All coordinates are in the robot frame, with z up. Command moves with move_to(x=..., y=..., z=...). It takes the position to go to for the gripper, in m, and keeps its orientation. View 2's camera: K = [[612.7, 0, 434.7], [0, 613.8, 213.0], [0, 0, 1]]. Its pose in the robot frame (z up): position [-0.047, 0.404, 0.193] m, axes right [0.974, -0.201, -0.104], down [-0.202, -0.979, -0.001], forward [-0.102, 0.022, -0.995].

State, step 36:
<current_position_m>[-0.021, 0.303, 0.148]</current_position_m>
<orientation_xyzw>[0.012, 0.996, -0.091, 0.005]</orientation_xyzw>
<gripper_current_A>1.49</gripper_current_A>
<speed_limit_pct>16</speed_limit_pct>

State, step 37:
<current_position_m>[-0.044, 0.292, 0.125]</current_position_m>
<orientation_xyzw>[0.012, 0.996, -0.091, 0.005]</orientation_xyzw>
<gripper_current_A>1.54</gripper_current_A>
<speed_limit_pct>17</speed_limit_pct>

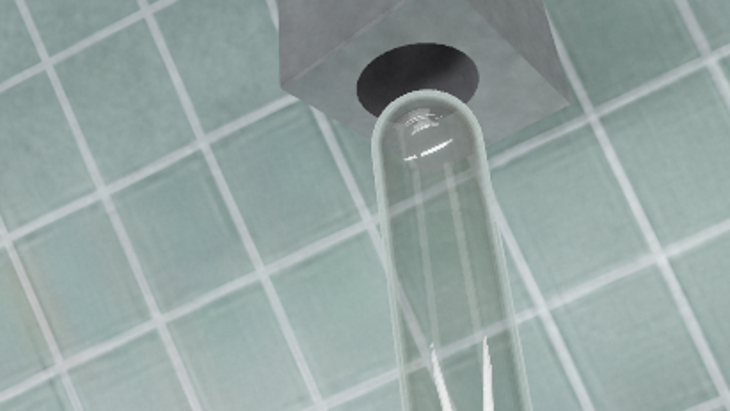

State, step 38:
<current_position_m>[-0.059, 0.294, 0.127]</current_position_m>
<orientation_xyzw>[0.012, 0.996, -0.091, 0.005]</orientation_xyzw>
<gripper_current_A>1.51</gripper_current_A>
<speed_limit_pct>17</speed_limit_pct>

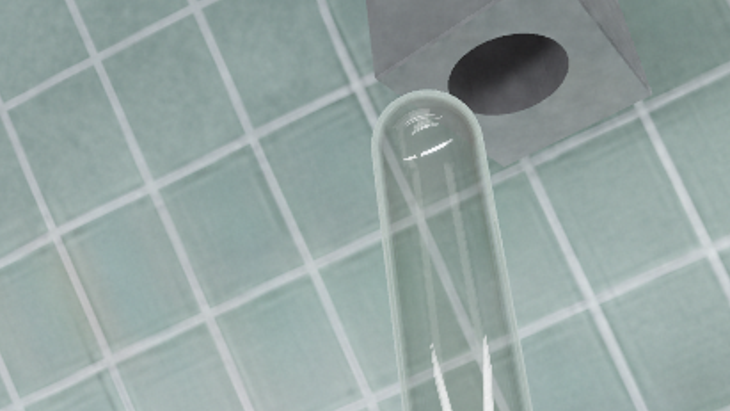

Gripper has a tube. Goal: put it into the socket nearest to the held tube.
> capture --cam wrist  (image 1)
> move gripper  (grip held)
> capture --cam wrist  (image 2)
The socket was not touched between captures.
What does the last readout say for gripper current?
1.51 A

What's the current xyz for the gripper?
[-0.059, 0.294, 0.127]

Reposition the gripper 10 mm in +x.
move_to(x=-0.049, y=0.294, z=0.127)
